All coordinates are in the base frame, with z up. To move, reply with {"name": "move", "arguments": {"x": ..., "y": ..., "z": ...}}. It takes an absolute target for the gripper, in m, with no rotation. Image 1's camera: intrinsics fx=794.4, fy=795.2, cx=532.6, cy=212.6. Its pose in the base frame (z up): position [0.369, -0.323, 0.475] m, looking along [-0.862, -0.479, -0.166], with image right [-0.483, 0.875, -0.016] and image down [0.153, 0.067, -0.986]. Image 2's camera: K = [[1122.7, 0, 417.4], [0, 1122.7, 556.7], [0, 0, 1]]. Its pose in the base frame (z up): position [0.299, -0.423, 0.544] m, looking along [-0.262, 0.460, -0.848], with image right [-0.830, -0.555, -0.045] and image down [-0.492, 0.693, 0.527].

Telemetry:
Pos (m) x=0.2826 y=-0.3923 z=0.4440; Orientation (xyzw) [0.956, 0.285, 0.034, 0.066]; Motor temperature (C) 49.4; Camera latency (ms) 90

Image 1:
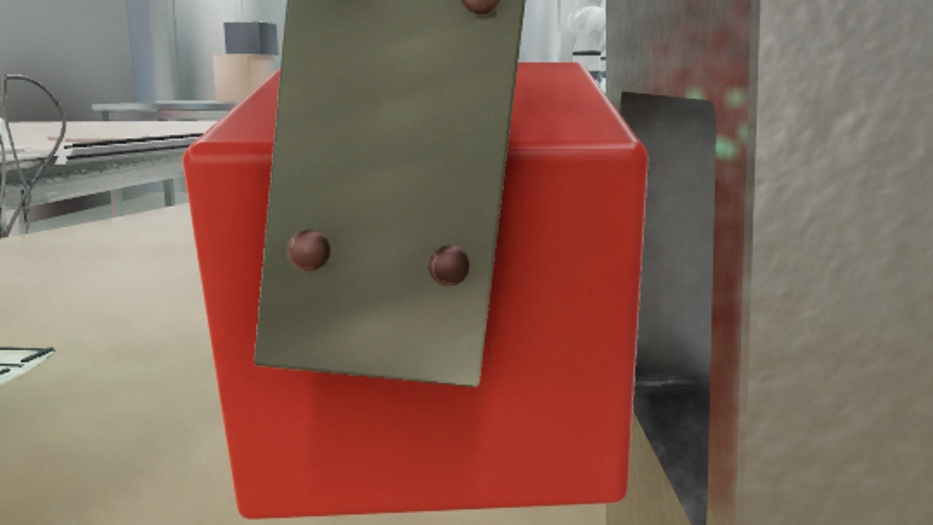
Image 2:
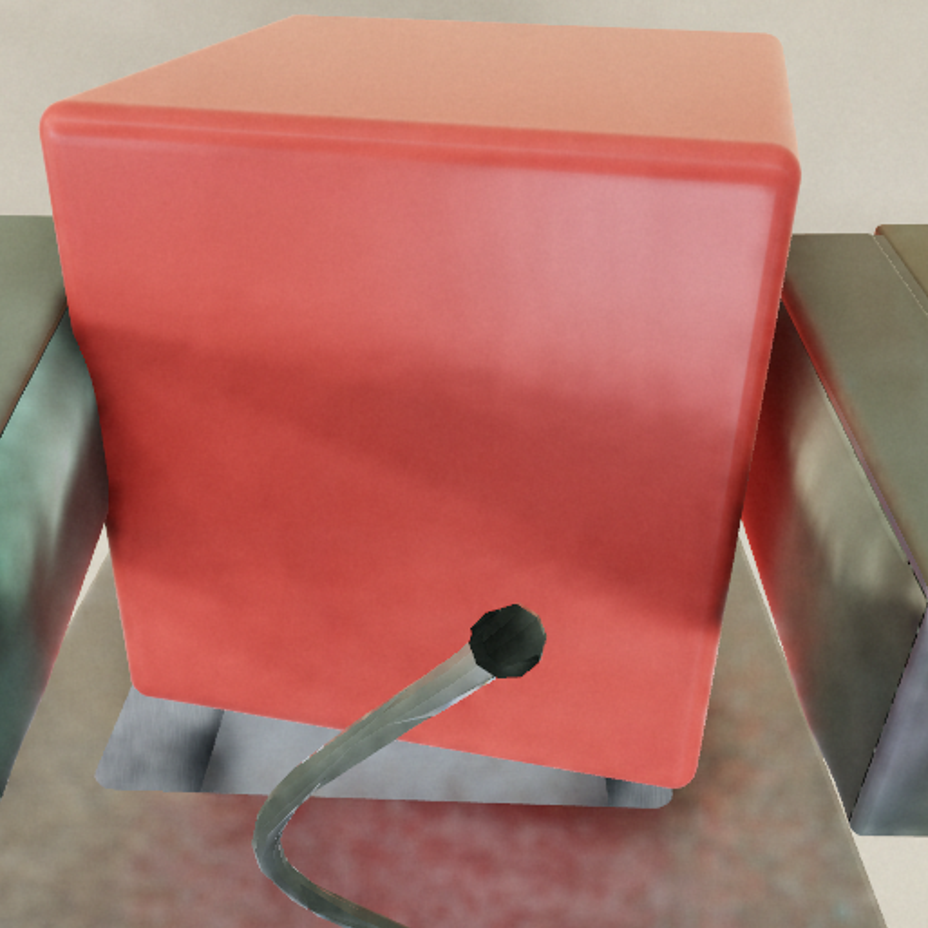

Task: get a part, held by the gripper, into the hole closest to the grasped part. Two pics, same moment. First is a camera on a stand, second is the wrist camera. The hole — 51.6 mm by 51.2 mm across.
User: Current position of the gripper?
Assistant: x=0.2826 y=-0.3923 z=0.4440

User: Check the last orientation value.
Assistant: [0.956, 0.285, 0.034, 0.066]
